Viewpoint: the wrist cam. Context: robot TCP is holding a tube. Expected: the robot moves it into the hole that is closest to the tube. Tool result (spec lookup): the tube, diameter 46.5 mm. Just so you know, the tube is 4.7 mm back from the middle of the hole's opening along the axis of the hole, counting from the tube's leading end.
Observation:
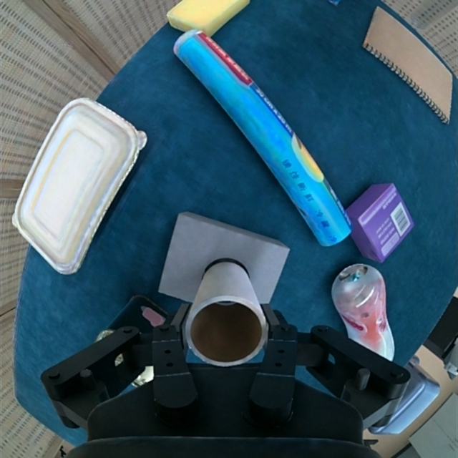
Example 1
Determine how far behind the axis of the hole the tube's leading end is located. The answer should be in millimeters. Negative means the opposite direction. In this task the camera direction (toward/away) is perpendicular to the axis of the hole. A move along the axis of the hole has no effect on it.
3.1

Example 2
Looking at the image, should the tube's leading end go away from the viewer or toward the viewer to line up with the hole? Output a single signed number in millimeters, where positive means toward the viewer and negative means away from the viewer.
3.1

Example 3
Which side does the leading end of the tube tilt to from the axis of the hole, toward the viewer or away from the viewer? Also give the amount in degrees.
5 degrees away

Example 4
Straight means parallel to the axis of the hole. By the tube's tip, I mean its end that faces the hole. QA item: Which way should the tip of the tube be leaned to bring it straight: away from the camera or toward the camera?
The tip should be leaned 5° toward the camera.

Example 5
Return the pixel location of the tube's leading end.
x=225, y=285

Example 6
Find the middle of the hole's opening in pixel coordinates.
x=225, y=281

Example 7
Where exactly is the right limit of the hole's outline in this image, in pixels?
x=250, y=280

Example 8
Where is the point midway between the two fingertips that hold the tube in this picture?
x=225, y=319

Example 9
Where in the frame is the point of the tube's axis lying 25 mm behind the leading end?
x=225, y=294

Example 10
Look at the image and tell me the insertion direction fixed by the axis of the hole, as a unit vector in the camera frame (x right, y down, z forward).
[-0.01, -0.12, 0.99]

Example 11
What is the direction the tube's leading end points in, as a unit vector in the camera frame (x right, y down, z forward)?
[-0.01, -0.03, 1.00]

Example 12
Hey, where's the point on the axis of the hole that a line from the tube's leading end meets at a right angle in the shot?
x=225, y=282

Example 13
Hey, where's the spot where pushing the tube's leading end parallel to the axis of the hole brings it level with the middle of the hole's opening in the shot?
x=225, y=284
